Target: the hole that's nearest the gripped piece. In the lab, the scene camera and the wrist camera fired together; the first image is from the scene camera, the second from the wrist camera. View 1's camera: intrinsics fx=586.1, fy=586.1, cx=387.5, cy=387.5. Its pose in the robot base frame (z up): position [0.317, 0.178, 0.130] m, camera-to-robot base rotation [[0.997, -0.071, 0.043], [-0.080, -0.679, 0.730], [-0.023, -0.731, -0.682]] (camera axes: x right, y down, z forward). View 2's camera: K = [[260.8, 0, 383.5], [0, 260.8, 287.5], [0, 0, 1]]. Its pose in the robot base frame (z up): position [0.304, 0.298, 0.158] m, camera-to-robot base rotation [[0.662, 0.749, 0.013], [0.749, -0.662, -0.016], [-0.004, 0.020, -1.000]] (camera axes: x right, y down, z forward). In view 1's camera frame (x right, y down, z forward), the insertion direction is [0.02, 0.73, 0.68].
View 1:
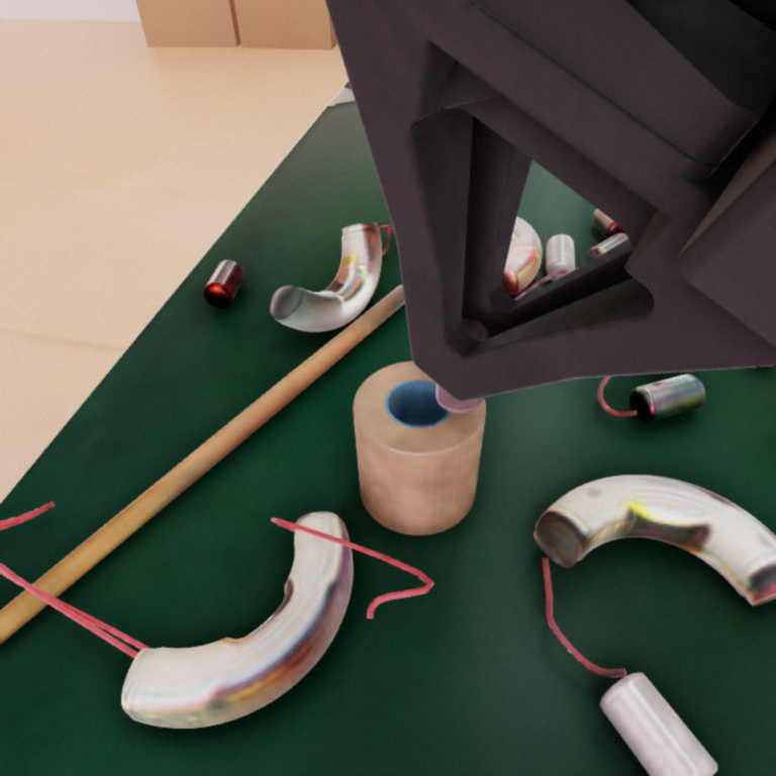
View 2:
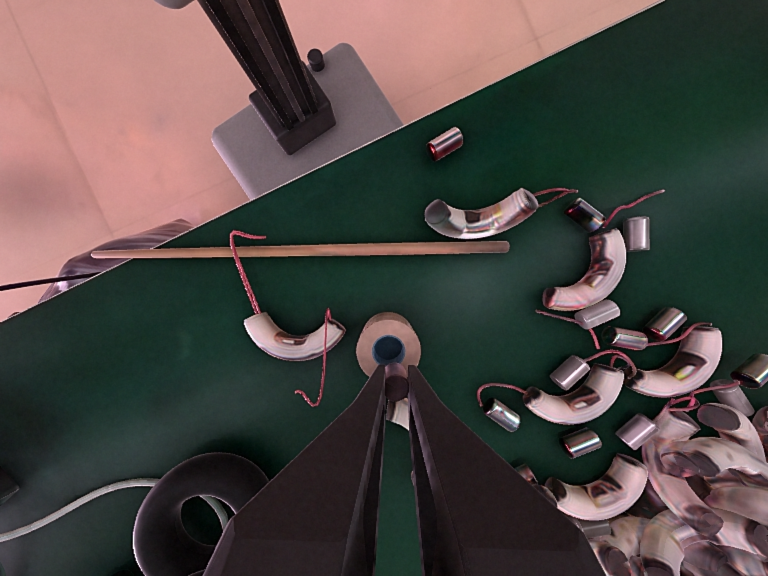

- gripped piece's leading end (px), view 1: (459, 398)
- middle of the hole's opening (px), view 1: (419, 403)
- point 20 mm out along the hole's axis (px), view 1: (420, 336)
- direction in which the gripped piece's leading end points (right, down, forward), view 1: [0.04, 0.74, 0.67]
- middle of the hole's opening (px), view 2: (388, 351)
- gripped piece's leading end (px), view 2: (394, 373)
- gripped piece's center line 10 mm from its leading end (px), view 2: (395, 380)
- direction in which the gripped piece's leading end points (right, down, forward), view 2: [0.01, 0.01, 1.00]
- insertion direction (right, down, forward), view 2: [0.00, -0.02, 1.00]
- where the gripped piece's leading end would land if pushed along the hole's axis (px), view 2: (394, 370)
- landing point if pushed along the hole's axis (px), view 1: (458, 412)
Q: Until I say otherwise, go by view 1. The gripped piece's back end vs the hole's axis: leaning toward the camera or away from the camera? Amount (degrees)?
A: 1 degree away
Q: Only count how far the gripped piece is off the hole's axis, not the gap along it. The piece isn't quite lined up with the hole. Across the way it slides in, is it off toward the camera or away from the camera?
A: toward
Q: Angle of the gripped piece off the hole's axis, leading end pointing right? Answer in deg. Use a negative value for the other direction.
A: 1
